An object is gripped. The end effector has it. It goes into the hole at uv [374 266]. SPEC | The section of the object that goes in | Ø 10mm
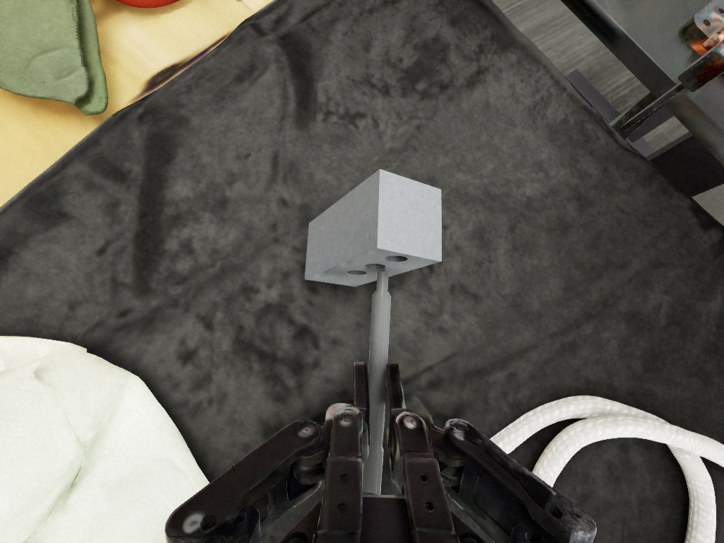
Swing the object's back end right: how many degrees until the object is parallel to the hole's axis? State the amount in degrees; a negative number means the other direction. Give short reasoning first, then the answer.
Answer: Leading end at [383, 271]
50 mm back along its center line: [377, 364]
If it were straight, that would be at [380, 368]
The difference has a component of 2.3 px left
At about 1.93 px/mm, that's 2.3 / 1.93 = 1.2 mm
Its back end leans asin(1.2 / 50) = 1° that way, so its leading end points right
So: 1
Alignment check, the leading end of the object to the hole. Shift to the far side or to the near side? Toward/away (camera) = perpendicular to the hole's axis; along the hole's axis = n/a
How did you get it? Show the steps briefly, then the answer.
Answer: Leading end at [383, 271], hole at [374, 266]
Gap along the axis ≈ 1.3 mm
Pushed straight in, it lands at [383, 269]
Its miss has a component of 2.5 px to the far side
Scale that way ≈ 0.45 px/mm
Offset = 2.5 / 0.45 = 5.6 mm
So: Near side
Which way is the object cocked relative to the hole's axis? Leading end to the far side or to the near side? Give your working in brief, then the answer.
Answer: If it were straight, the object would be seen about 77° from end-on
It's seen about 90° from end-on
Its back end leans 90 - 77 = 13° to the far side, so its leading end points to the near side
So: Near side
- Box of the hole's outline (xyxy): [364, 263, 385, 268]
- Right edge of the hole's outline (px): [385, 266]
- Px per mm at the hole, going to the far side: 0.5
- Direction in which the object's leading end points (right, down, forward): [0.06, -1.00, -0.01]
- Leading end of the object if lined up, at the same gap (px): [374, 268]
